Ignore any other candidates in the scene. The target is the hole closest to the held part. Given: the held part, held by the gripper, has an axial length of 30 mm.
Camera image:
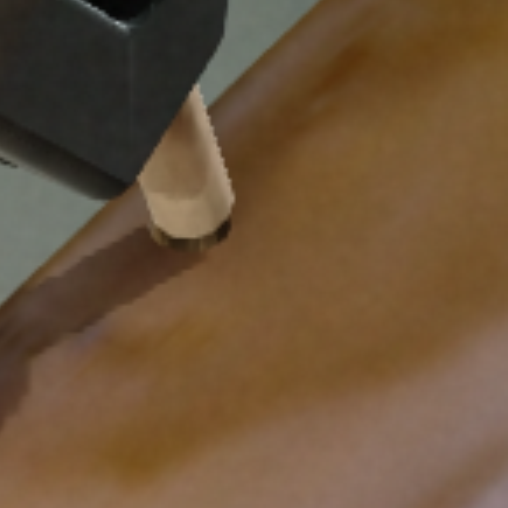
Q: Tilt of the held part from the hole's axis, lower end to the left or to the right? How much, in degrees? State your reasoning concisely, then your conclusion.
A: Lower end at (194, 209)
10 mm back along its center line: (163, 119)
If it were straight, that would be at (189, 86)
The difference has a component of 27.4 px to the left
At about 15.48 px/mm, that's 27.4 / 15.48 = 1.8 mm
Its rear end leans asin(1.8 / 10) = 10° that way, so its lower end points to the right
=> right, 10°
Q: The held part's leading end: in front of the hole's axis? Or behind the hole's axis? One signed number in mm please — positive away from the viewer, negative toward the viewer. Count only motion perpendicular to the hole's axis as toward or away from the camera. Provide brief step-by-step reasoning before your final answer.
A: Lower end at (194, 209), hole at (190, 226)
Gap along the axis ≈ 1.7 mm
Pushed straight in, it lands at (195, 229)
Its miss has a component of 3.4 px toward the viewer
Scale that way ≈ 9.3 px/mm
Offset = 3.4 / 9.3 = 0.4 mm
=> -0.4
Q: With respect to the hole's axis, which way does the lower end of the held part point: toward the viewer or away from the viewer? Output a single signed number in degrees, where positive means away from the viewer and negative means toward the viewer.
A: 16
